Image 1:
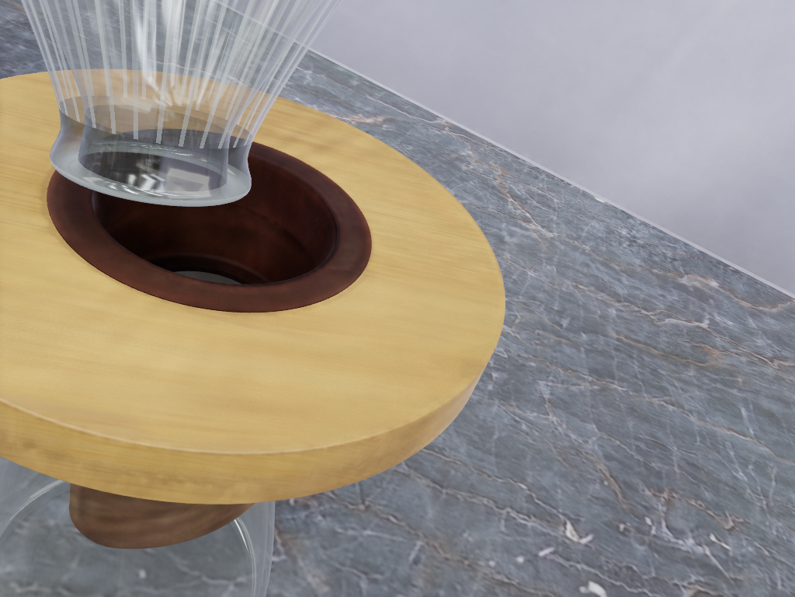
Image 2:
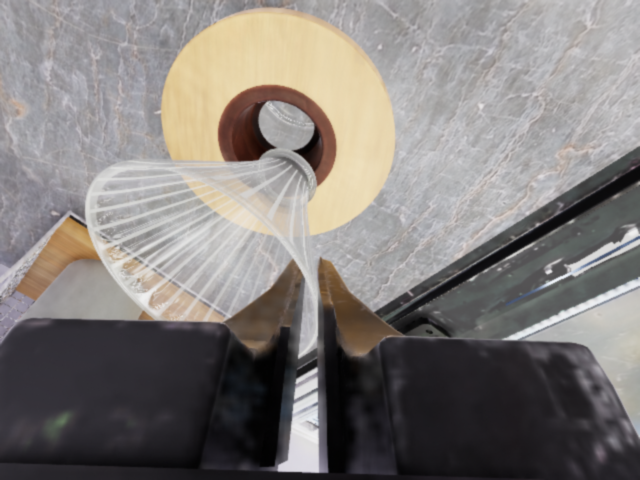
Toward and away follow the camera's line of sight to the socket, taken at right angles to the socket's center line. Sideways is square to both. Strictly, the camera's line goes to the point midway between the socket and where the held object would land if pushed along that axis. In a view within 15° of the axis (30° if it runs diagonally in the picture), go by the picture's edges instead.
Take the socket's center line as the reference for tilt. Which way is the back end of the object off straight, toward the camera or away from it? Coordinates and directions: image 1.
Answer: Away from the camera, by 15°.

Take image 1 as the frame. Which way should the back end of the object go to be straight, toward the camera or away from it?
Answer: Toward the camera, by 15°.

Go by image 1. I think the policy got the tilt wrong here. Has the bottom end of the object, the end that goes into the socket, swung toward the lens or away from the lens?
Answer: toward

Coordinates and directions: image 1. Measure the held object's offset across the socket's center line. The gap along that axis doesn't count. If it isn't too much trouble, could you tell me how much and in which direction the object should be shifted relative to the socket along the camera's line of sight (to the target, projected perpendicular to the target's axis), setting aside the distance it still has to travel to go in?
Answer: 6.9 mm away from the camera

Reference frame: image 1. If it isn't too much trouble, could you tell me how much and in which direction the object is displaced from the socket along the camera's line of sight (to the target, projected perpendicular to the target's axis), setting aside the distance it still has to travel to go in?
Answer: 6.9 mm toward the camera

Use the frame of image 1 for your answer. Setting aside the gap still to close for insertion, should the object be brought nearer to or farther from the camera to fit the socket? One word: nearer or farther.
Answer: farther

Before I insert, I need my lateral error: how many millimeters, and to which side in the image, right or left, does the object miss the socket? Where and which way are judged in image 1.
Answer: 12.6 mm, left
